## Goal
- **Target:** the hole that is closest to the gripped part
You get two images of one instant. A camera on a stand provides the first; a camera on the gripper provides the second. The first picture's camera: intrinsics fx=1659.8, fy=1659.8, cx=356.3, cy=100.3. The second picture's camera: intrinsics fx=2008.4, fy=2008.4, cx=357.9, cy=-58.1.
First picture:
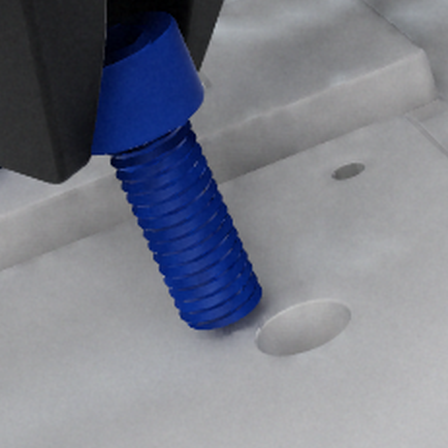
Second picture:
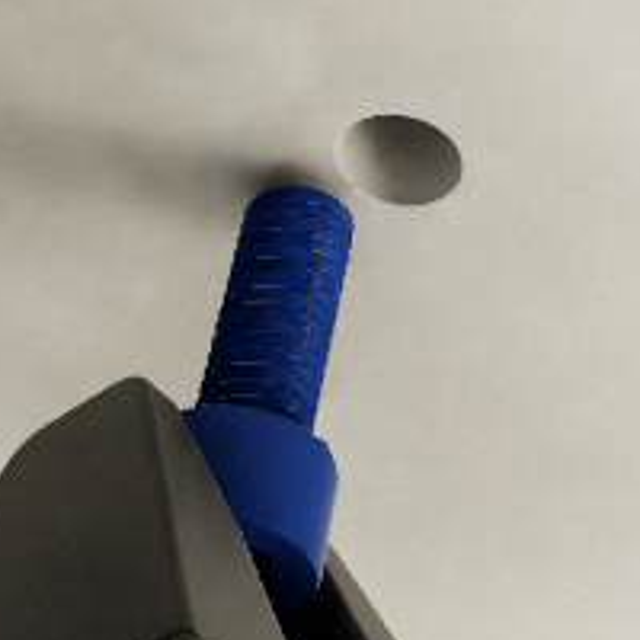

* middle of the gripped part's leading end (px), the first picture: (222, 305)
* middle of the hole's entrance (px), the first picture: (302, 326)
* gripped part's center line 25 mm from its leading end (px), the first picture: (120, 74)
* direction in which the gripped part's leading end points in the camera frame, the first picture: [0.33, 0.87, 0.38]
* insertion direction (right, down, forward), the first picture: [0.28, 0.89, 0.36]
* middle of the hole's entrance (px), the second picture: (398, 161)
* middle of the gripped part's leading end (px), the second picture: (300, 221)
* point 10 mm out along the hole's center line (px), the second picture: (376, 267)
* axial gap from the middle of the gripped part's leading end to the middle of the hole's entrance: 2 mm
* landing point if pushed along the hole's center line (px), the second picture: (304, 205)
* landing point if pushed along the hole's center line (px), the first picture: (227, 320)
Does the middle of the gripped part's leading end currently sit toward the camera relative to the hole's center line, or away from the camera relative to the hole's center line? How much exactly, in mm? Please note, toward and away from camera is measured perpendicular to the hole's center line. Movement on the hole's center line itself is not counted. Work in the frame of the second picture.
away, 7 mm
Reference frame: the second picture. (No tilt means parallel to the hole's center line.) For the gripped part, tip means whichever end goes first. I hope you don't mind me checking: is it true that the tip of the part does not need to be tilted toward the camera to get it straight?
Yes
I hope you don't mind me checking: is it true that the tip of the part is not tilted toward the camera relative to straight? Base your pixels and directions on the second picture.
No
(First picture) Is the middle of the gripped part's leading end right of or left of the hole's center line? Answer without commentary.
left
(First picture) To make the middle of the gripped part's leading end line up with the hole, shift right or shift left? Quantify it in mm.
right, 6 mm
